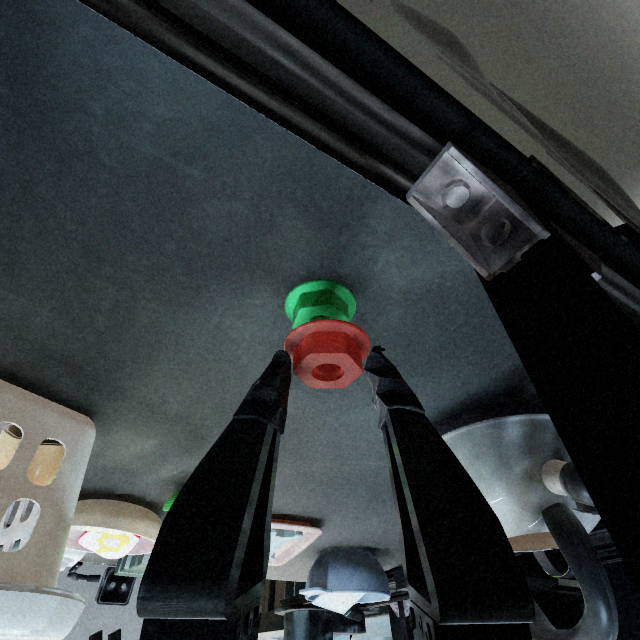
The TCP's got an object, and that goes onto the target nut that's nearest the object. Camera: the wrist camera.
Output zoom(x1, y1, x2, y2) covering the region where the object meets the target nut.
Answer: zoom(230, 220, 410, 400)
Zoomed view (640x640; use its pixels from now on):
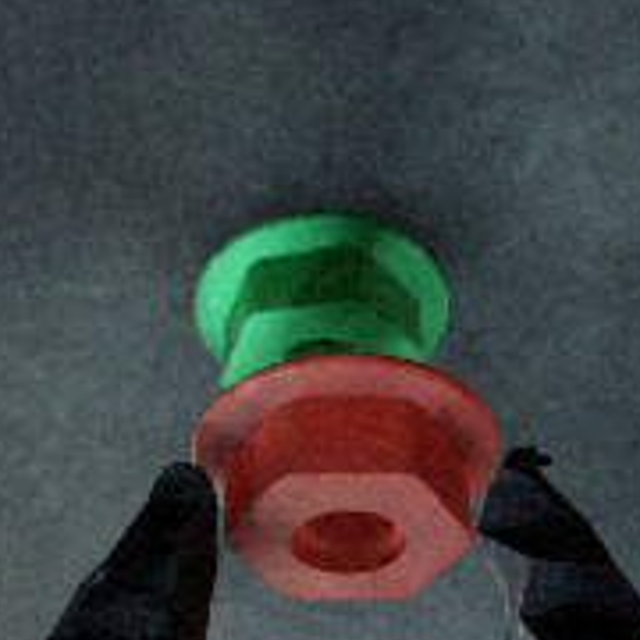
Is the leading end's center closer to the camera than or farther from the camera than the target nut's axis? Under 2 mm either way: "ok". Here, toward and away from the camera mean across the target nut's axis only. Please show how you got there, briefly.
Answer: Leading end at [345, 447], target nut at [322, 373]
Gap along the axis ≈ 20.0 mm
Pushed straight on, it lands at [341, 324]
Its miss has a component of 48.3 px closer to the camera
Scale that way ≈ 5.55 px/mm
Offset = 48.3 / 5.55 = 8.7 mm
=> Closer
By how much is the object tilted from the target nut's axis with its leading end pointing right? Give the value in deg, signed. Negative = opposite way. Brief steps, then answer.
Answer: Leading end at [345, 447]
10 mm back along its center line: [347, 521]
If it were straight, that would be at [348, 518]
The difference has a component of 0.7 px left
At about 9.27 px/mm, that's 0.7 / 9.27 = 0.1 mm
Its rear end leans asin(0.1 / 10) = 1° that way, so its leading end points right
=> 1
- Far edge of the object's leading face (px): [346, 531]
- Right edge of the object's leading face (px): [497, 444]
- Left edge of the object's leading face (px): [193, 450]
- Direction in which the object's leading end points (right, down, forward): [-0.01, -0.75, 0.66]
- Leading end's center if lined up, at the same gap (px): [325, 495]
